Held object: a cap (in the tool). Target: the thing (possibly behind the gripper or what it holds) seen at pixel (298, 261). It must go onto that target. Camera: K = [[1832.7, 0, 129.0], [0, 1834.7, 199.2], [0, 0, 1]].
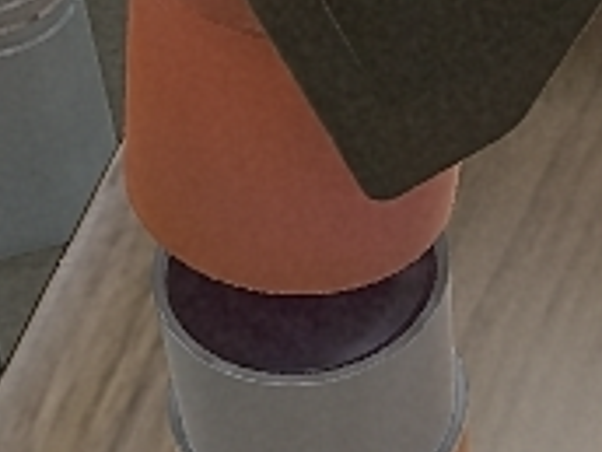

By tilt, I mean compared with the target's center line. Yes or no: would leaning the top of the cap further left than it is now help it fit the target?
yes
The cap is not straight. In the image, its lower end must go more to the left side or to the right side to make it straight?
right
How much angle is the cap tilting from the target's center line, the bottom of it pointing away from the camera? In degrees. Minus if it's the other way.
-3
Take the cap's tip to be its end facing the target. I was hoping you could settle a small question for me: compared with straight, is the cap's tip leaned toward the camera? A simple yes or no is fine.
Yes
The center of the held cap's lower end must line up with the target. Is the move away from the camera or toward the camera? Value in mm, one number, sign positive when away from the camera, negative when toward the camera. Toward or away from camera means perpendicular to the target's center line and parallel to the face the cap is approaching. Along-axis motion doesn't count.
-5
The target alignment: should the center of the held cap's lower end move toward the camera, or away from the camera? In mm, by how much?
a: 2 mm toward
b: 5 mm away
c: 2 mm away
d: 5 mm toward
d
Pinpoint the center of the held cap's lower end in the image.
(288, 173)
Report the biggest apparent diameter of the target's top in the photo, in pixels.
300 px
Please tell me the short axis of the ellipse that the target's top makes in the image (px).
231 px
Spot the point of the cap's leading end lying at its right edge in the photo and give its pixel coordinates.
(452, 170)
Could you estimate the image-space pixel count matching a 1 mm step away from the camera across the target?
9.4
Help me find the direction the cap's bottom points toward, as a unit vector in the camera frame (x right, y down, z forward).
[-0.01, 0.71, 0.71]
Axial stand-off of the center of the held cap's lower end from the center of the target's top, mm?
5 mm
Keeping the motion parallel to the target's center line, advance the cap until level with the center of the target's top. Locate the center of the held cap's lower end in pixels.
(293, 213)
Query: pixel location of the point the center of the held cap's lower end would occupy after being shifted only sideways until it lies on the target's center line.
(293, 221)
